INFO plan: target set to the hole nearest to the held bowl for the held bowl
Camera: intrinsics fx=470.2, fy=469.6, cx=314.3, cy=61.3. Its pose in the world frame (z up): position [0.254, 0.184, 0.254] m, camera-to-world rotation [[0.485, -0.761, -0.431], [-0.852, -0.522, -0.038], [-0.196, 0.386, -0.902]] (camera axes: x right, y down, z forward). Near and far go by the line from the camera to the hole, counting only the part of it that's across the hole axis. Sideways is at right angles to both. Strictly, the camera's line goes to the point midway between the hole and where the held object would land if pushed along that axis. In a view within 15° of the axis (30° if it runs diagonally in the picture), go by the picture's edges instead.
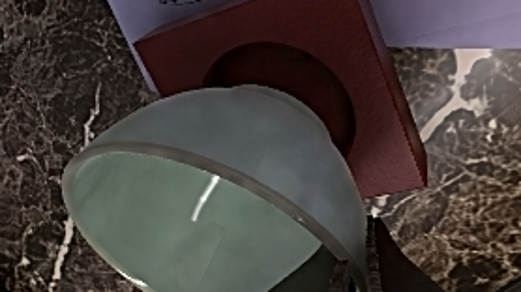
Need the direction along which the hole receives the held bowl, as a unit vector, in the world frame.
[0.00, 0.00, -1.00]

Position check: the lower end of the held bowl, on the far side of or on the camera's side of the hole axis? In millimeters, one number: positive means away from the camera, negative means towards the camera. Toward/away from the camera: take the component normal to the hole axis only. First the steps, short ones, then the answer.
Leading end at (271, 132), hole at (275, 118)
Gap along the axis ≈ 9.4 mm
Pushed straight in, it lands at (277, 122)
Its miss has a component of 1.7 px away from the camera
Scale that way ≈ 1.82 px/mm
Offset = 1.7 / 1.82 = 0.9 mm
Final answer: 0.9

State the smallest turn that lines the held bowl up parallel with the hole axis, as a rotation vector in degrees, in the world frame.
[-2, 18, 0]

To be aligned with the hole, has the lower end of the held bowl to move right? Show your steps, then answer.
Leading end at (271, 132), hole at (275, 118)
Gap along the axis ≈ 9.4 mm
Pushed straight in, it lands at (277, 122)
Its miss has a component of 3.6 px right
Scale that way ≈ 2.17 px/mm
Offset = 3.6 / 2.17 = 1.7 mm
Final answer: no

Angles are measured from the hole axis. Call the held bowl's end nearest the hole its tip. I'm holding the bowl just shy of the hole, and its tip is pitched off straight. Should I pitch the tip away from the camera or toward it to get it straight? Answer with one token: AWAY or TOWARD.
AWAY

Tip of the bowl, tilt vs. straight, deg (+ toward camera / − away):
18°

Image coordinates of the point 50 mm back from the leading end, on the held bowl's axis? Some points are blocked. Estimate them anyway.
(221, 232)

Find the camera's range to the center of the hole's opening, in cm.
21.8 cm

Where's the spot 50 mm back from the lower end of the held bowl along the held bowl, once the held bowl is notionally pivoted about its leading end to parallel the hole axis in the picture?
(231, 208)
